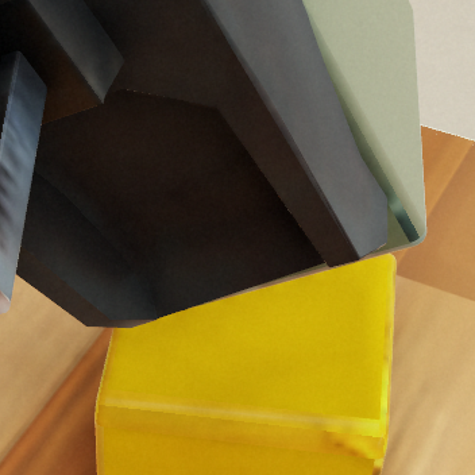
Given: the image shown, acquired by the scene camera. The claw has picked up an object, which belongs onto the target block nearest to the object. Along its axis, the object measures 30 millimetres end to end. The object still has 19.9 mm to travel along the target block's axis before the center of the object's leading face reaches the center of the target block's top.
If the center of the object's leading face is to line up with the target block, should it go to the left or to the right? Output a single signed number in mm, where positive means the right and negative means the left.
-1

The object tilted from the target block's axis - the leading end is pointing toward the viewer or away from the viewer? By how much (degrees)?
8° away

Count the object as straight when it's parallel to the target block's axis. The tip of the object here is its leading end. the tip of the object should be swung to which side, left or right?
left

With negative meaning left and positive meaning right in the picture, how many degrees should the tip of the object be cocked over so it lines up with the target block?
-28°

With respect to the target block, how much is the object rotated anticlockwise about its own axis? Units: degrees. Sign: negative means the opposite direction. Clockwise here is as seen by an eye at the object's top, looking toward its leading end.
3

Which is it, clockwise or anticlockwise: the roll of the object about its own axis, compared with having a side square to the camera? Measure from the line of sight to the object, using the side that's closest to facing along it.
Clockwise

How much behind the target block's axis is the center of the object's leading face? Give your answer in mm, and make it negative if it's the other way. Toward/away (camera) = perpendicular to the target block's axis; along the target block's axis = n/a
0
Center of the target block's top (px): [252, 322]
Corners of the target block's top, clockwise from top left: [135, 222], [400, 246], [390, 439], [92, 404]
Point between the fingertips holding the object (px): [260, 114]
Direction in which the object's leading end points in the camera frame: [0.53, 0.51, 0.68]
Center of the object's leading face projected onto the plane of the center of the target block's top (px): [258, 321]
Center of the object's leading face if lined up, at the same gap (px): [266, 174]
